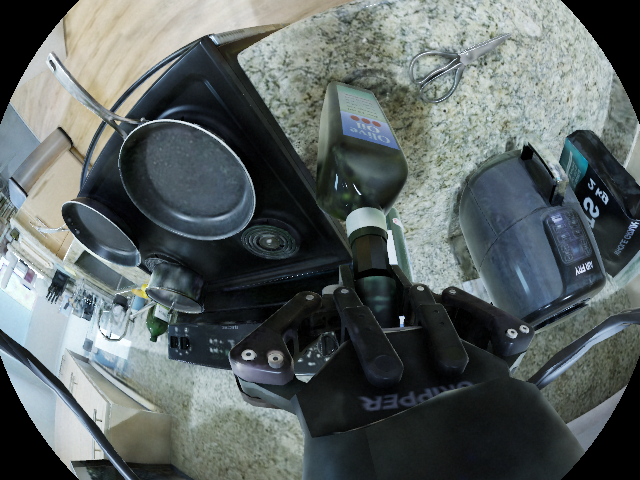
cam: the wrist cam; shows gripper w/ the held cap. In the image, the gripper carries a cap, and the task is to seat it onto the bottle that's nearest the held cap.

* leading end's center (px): [372, 285]
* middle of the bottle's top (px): [372, 277]
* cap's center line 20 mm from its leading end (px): [375, 314]
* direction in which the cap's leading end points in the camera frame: [0.01, -0.84, 0.54]
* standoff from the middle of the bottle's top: 5.8 mm

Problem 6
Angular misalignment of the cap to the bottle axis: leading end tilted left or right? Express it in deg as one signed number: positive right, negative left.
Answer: 0.3

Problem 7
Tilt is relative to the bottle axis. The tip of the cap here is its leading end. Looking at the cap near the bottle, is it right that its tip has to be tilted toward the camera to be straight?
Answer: No

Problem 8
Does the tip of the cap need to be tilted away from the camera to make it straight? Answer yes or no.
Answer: yes
